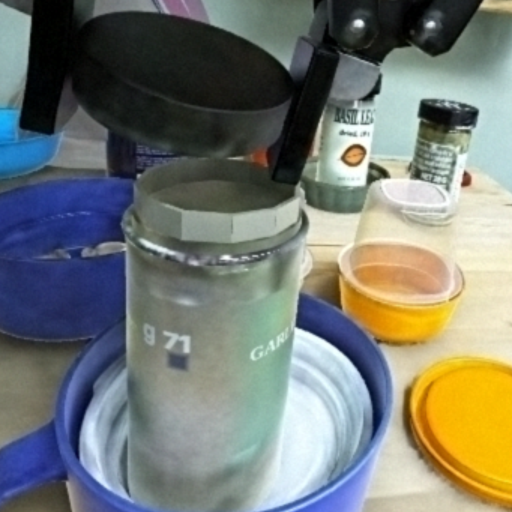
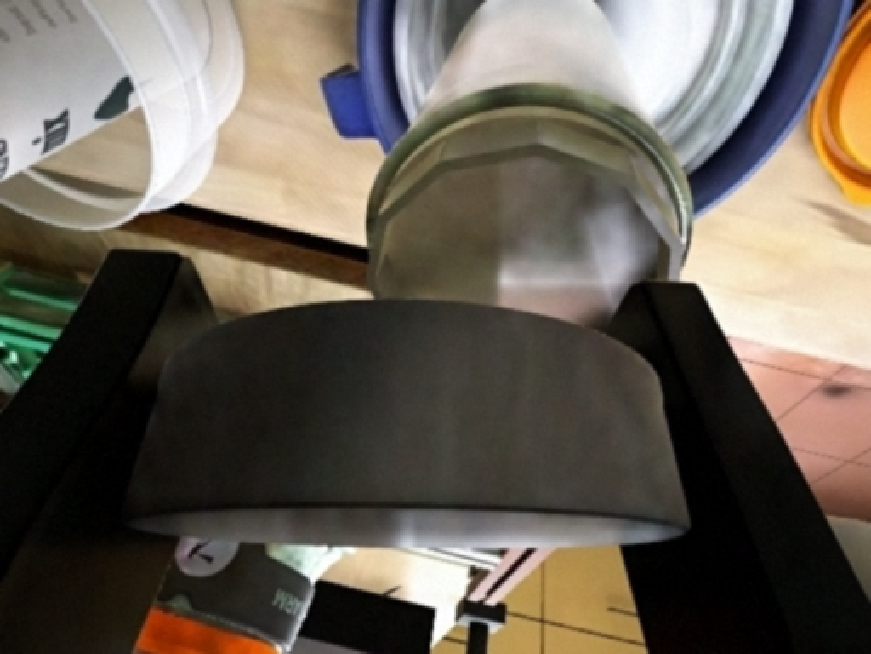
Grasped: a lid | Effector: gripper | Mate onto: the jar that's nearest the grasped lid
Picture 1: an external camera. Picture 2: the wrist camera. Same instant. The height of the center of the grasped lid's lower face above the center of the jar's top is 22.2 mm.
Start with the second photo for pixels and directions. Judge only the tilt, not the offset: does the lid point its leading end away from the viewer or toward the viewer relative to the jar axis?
Toward

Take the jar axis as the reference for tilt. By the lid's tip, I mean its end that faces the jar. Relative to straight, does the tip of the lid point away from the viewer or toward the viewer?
toward

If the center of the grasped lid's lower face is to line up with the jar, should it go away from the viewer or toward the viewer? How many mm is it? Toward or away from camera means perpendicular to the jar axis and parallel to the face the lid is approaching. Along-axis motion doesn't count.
Toward, 0.5 mm
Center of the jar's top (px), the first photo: [222, 182]
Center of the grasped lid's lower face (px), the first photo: [186, 100]
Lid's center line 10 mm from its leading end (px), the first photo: [194, 64]
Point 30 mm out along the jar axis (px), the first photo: [228, 72]
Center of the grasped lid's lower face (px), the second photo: [415, 415]
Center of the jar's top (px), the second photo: [514, 296]
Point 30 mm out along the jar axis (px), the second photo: [499, 497]
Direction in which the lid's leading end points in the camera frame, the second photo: [0.01, -0.88, 0.47]
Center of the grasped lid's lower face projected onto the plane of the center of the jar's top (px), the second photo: [445, 289]
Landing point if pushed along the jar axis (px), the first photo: [183, 182]

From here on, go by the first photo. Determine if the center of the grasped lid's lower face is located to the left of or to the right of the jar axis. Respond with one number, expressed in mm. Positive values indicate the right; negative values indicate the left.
-9.9
